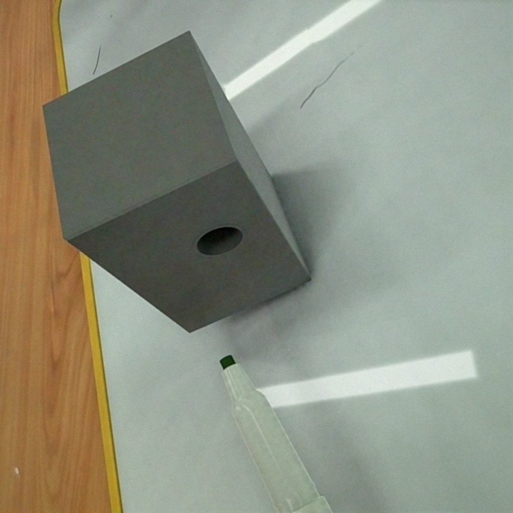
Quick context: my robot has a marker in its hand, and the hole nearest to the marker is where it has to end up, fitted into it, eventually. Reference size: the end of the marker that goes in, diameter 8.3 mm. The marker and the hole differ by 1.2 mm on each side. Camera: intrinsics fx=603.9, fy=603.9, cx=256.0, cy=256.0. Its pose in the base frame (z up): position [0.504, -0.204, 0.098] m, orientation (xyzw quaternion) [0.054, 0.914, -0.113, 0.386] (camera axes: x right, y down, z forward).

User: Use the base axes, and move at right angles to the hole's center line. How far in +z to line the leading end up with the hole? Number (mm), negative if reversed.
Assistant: -1.5
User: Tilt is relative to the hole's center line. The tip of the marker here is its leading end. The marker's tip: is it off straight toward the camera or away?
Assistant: Toward, by 5°.
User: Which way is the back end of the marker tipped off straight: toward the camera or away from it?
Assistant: The back end is tipped away from the camera.
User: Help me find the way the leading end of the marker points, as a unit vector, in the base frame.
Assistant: [0.45, -0.87, 0.18]
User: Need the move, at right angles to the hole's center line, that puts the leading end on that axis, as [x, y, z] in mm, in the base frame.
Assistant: [-6.5, -2.8, -1.5]
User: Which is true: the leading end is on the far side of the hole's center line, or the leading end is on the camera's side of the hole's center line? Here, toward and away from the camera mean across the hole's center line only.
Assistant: far side
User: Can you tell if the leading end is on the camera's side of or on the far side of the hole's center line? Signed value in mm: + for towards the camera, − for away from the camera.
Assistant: -3.8
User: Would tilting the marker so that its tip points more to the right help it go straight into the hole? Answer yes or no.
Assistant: yes
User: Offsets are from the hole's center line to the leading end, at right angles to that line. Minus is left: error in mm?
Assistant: -6.2 mm
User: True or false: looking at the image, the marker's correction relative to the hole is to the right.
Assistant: True
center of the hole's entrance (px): (219, 241)
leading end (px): (225, 358)
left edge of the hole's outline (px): (197, 248)
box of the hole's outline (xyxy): [196, 227, 242, 255]
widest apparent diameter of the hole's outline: 47 px
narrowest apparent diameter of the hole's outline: 26 px
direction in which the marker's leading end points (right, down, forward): [-0.45, -0.79, 0.41]
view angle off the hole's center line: 57°
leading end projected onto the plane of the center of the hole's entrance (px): (196, 257)
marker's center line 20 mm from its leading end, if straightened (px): (252, 452)
